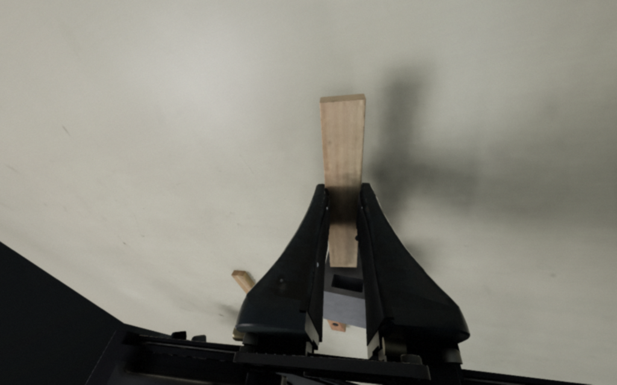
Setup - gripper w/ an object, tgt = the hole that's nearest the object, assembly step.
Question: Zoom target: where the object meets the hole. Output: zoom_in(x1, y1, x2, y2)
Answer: zoom_in(270, 190, 400, 320)
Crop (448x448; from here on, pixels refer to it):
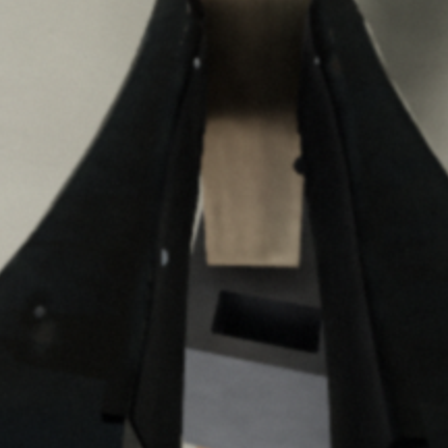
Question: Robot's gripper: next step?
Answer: Twist the object 11 deg clockwise, as seen from its rear end. Move the object 2.3 mm right and 12.2 mm towards the camera. Then guide it straight in.
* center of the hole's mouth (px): (266, 320)
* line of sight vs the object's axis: 35 deg
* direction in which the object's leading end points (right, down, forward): [0.10, 0.79, 0.60]
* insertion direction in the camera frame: [0.12, 0.79, 0.60]
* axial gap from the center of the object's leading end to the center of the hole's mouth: 4.8 mm
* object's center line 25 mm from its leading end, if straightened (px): (248, 167)
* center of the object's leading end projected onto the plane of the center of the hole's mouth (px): (253, 265)
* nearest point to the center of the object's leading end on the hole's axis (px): (266, 306)
